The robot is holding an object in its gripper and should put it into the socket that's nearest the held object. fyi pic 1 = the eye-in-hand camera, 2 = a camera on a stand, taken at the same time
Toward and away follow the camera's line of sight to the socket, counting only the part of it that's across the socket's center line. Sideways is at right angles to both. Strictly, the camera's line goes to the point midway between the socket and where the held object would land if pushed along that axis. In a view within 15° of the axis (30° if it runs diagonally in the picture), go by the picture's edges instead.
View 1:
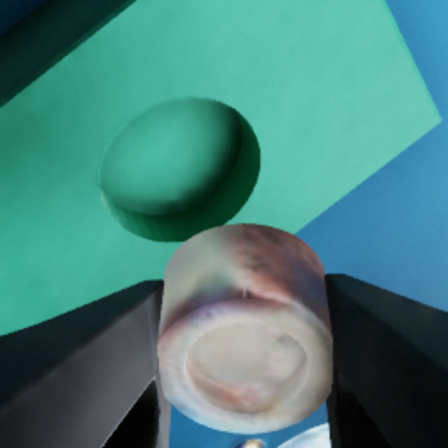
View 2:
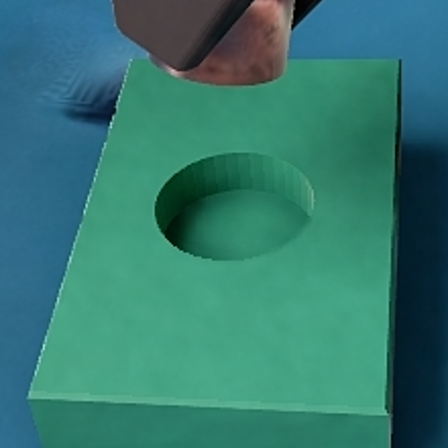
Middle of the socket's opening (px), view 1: (182, 174)
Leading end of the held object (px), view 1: (245, 287)
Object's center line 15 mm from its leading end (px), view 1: (245, 370)
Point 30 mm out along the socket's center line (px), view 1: (246, 283)
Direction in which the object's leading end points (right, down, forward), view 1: [-0.05, -0.61, 0.79]
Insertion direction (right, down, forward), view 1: [-0.39, -0.56, 0.73]
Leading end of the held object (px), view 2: (217, 60)
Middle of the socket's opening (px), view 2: (234, 203)
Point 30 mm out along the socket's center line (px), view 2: (217, 63)
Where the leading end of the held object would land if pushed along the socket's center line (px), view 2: (233, 201)
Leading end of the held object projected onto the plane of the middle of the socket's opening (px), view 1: (181, 176)
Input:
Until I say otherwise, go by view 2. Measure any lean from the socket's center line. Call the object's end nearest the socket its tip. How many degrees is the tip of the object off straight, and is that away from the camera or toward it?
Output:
16°, toward the camera
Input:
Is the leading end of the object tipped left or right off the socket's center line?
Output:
Left
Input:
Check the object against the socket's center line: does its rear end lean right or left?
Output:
Right
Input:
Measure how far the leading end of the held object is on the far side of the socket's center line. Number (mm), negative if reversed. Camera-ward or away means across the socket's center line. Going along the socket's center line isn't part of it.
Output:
0.4
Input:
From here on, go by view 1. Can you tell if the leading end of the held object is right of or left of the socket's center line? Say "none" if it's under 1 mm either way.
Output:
none
